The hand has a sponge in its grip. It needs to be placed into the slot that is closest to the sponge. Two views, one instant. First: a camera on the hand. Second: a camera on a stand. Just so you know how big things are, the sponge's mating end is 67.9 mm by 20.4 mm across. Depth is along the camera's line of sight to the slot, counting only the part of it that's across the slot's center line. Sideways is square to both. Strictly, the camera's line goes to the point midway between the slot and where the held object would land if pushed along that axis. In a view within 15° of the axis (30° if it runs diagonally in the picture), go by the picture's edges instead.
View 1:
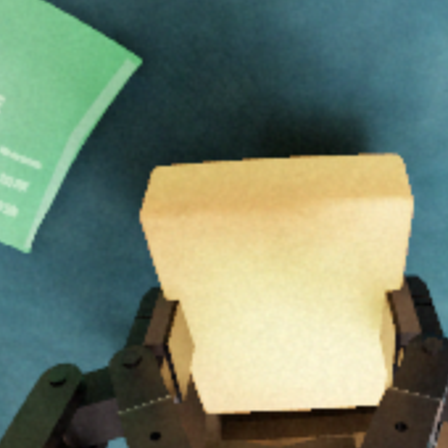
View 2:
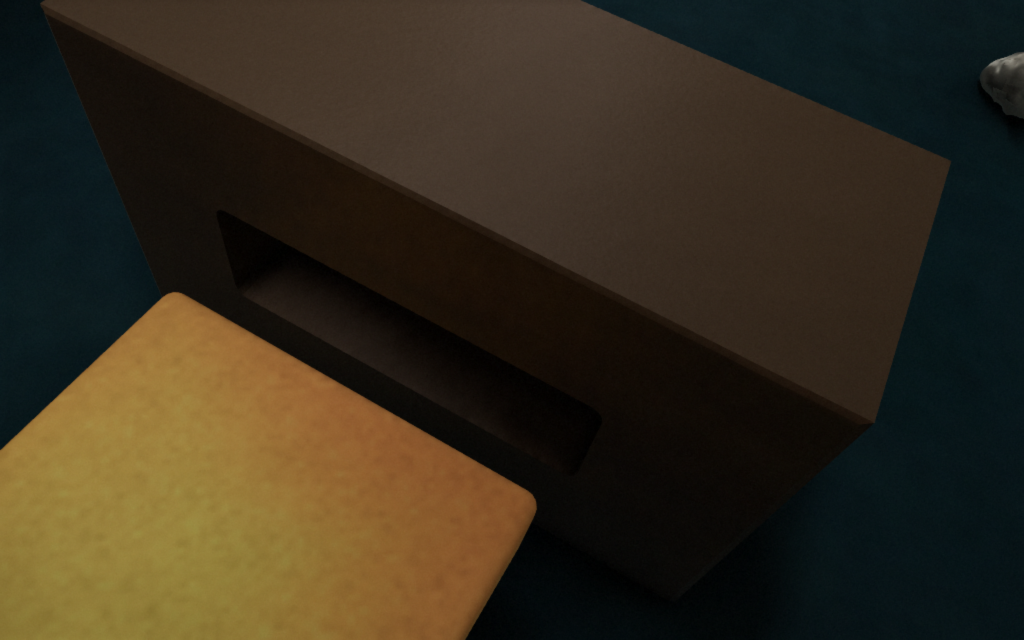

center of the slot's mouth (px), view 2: (398, 346)
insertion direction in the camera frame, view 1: [0.00, 0.64, 0.77]
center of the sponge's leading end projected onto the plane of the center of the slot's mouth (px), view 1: (295, 404)
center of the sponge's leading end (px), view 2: (351, 413)
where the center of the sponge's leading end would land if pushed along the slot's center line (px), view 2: (397, 353)
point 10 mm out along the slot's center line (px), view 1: (293, 398)
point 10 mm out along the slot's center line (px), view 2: (364, 390)
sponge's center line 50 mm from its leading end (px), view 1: (282, 306)
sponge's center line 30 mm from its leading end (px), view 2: (228, 575)
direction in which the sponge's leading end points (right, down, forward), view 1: [0.01, 0.64, 0.77]
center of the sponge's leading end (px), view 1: (293, 388)
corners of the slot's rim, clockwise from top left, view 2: (213, 205), (605, 414), (574, 479), (237, 292)
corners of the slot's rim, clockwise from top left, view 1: (207, 388), (380, 377), (388, 430), (205, 442)
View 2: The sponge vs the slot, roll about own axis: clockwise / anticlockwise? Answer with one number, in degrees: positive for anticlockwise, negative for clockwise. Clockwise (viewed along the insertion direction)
-1.4
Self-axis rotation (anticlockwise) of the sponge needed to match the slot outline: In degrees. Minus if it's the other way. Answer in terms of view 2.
1.4
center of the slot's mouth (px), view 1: (295, 410)
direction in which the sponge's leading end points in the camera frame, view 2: [0.47, -0.70, 0.54]
